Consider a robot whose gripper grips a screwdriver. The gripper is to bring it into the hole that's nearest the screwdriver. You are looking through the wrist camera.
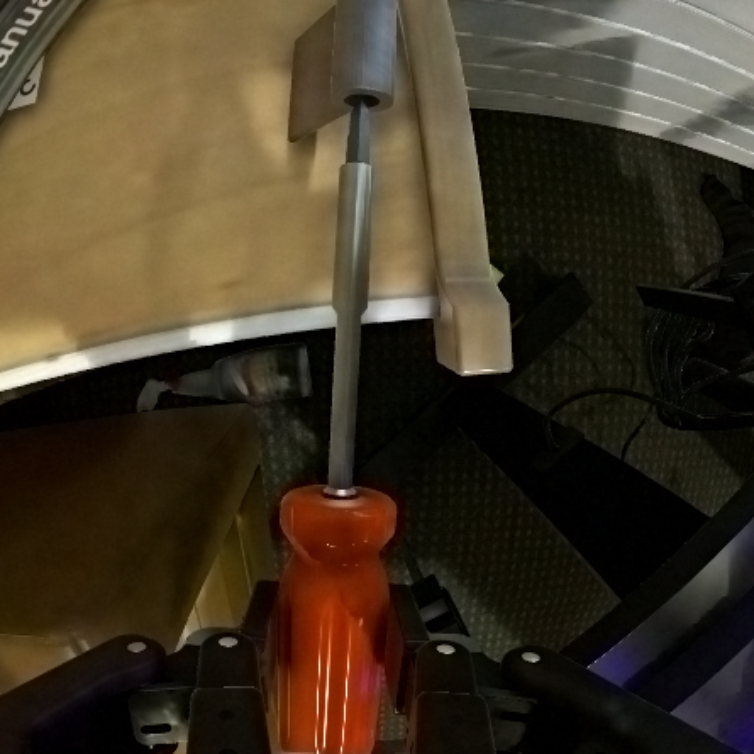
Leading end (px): [360, 102]
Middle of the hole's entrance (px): [362, 101]
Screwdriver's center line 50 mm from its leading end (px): [351, 271]
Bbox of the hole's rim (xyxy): [343, 94, 380, 107]
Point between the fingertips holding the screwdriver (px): [331, 613]
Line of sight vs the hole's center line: 65°
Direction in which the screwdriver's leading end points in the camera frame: [0.05, -0.98, -0.21]
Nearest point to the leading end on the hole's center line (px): [361, 106]
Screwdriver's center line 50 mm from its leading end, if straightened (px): [352, 275]
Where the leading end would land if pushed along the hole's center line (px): [360, 96]

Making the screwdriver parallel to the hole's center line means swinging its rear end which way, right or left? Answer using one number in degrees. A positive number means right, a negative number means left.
0

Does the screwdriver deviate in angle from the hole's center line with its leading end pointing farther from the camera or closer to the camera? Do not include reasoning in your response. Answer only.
Farther

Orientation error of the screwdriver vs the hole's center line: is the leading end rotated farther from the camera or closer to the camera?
Farther

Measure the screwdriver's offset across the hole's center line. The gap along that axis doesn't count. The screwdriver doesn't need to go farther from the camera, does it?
Yes, it does.

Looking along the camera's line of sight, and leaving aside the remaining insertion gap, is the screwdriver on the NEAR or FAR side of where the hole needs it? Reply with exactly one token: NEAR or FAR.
NEAR
